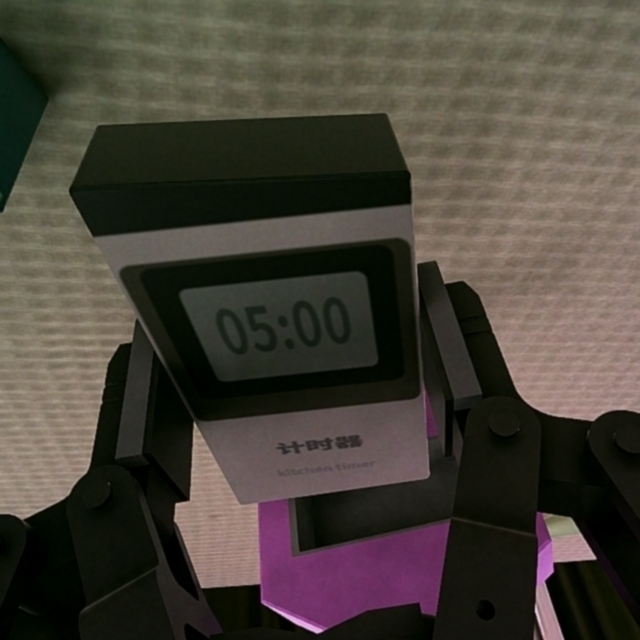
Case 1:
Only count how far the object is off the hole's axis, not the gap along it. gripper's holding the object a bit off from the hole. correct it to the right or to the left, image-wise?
to the right
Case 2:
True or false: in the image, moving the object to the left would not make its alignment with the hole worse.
False
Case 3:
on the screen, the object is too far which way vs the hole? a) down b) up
b
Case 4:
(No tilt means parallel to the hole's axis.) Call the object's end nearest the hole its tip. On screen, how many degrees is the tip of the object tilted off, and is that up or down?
6°, down
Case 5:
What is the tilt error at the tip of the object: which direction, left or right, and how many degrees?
Left, 11°
